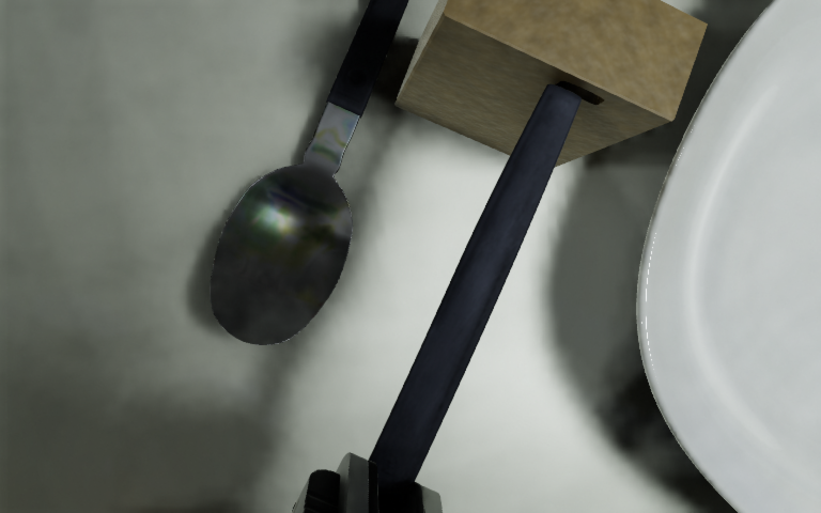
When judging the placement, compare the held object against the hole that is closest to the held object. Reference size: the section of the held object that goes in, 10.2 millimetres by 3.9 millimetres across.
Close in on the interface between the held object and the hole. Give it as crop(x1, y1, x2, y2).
crop(440, 60, 650, 270)
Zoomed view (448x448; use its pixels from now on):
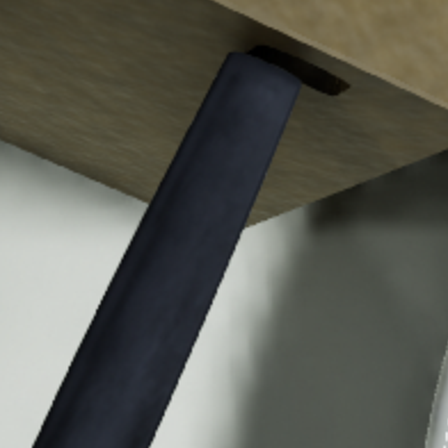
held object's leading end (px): x=267, y=63
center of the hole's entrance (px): x=298, y=70
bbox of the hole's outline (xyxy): [246, 45, 350, 95]
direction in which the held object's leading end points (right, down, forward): [0.42, -0.90, 0.06]
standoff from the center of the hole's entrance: 0.6 mm
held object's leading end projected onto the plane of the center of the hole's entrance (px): x=268, y=59
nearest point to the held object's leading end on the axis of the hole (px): x=297, y=74
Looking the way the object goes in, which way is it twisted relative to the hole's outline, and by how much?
Counterclockwise, 12°
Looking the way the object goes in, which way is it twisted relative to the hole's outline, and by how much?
Counterclockwise, 12°
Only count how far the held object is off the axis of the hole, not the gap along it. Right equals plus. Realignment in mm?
3.5 mm
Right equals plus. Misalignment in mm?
-3.5 mm
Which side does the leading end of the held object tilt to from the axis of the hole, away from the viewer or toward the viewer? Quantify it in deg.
0°
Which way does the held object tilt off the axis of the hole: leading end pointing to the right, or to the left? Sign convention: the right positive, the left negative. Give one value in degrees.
4
